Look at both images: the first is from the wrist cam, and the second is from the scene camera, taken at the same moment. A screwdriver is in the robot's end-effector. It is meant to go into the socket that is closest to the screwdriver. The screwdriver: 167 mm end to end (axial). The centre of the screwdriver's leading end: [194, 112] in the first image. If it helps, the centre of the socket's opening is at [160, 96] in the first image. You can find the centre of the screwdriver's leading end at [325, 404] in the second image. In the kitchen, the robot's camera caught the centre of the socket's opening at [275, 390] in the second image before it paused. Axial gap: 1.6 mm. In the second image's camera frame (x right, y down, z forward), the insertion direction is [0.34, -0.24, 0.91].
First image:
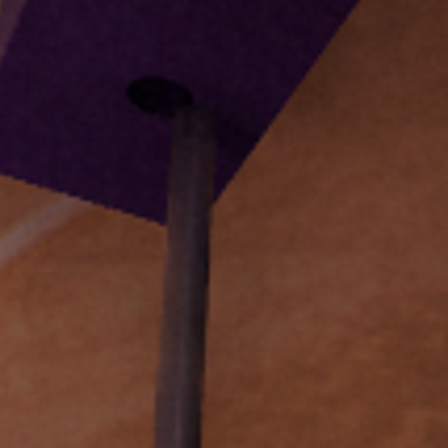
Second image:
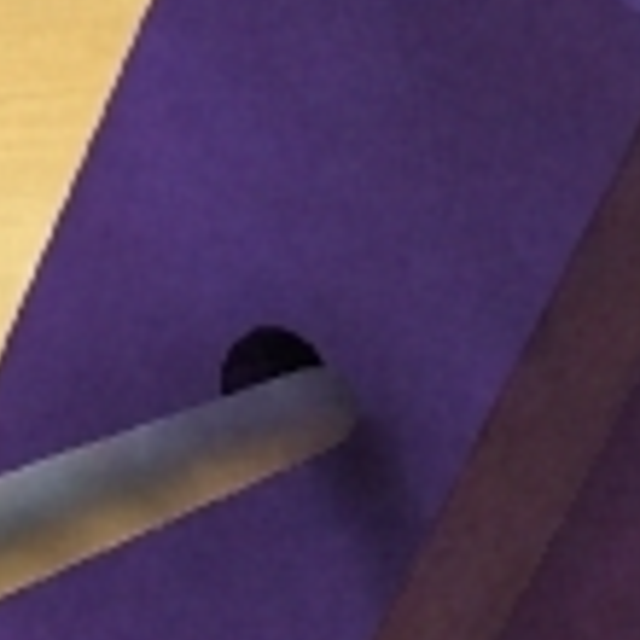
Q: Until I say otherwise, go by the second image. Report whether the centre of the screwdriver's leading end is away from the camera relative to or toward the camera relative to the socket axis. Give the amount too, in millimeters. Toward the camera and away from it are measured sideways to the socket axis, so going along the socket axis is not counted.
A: Toward, 3.8 mm
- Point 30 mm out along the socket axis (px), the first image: [108, 343]
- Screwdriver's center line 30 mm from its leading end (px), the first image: [183, 364]
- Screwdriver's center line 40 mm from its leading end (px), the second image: [26, 531]

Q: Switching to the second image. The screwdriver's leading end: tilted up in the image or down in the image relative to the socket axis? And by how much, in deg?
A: Up, 3°
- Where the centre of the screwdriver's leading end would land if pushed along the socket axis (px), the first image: [197, 100]
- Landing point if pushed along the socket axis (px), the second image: [337, 401]
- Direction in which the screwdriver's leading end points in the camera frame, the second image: [0.22, -0.27, 0.94]

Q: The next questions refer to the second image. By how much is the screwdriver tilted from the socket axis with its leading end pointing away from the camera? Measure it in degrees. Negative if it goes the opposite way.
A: +7

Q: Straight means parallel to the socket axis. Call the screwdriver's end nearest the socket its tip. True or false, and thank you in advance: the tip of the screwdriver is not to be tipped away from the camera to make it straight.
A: True
